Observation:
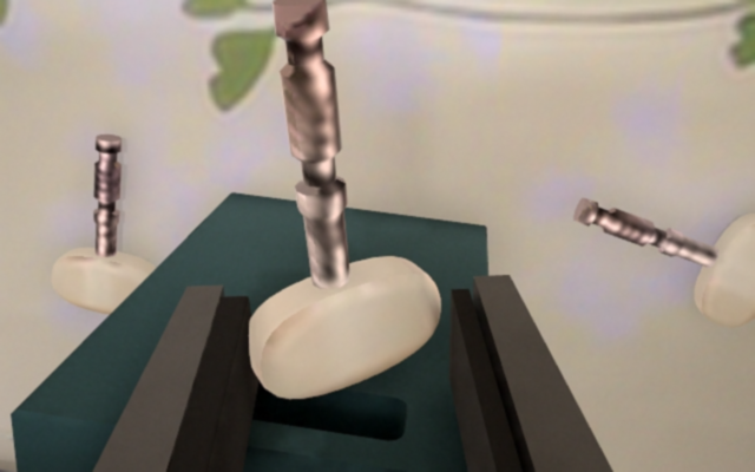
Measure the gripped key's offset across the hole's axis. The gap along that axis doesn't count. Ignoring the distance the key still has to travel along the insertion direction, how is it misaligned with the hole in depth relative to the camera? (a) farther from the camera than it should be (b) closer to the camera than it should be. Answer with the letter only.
a

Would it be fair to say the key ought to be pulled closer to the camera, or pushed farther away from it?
pulled

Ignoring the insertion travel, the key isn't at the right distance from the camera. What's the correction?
Bring it closer to the camera.

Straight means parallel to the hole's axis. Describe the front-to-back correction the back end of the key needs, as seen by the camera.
Leaning away from the camera

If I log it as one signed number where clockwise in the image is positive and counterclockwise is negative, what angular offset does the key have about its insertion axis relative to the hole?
-36°

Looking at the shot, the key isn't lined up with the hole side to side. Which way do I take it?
Left

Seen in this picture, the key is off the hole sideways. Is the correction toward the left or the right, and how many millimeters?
Toward the left, 6.1 mm

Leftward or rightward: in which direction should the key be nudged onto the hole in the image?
Leftward

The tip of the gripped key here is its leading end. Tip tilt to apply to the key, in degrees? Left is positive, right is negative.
+10°

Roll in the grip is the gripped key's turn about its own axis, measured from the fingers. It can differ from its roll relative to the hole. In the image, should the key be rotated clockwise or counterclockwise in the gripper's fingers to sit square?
clockwise

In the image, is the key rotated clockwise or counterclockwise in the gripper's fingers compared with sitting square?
counterclockwise

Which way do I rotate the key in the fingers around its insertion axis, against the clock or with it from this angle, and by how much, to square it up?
With the clock, 27°
